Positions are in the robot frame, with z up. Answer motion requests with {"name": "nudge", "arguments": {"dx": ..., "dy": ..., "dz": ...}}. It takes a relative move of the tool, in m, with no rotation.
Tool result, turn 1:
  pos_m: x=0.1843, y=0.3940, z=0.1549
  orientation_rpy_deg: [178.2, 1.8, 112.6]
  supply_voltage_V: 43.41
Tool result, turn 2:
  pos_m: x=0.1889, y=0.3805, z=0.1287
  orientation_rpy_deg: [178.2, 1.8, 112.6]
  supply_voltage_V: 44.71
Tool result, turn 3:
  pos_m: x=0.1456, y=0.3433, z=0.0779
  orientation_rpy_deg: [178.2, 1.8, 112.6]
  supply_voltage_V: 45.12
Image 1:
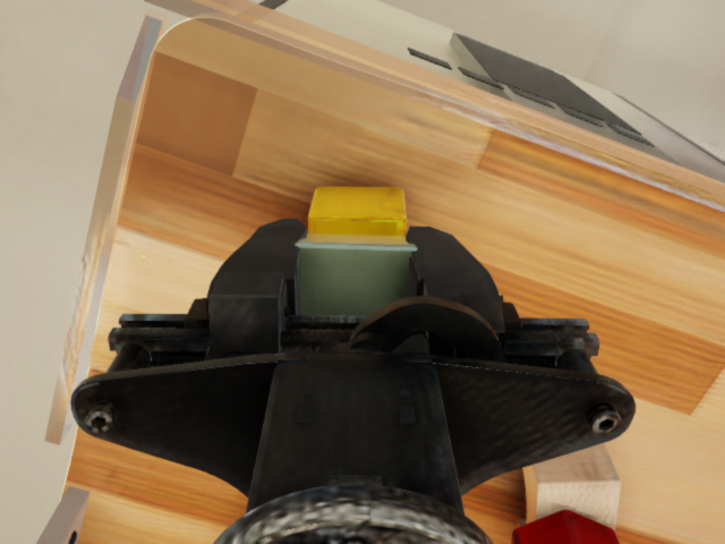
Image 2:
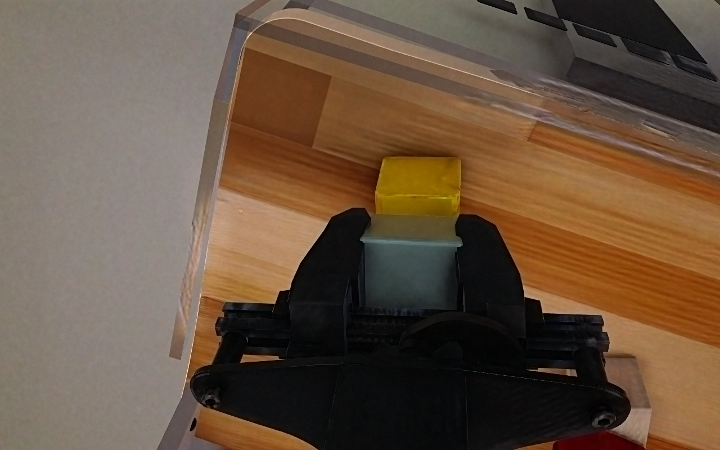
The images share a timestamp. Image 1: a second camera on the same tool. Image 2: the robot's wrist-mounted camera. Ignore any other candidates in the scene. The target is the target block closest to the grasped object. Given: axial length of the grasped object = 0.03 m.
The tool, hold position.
{"name": "nudge", "arguments": {"dx": 0.0000, "dy": 0.0000, "dz": 0.0000}}
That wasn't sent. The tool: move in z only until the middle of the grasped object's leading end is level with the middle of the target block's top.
{"name": "nudge", "arguments": {"dx": 0.0000, "dy": 0.0000, "dz": -0.0148}}
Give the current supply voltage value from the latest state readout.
45.12 V
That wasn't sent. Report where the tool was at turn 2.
x=0.1889, y=0.3805, z=0.1287
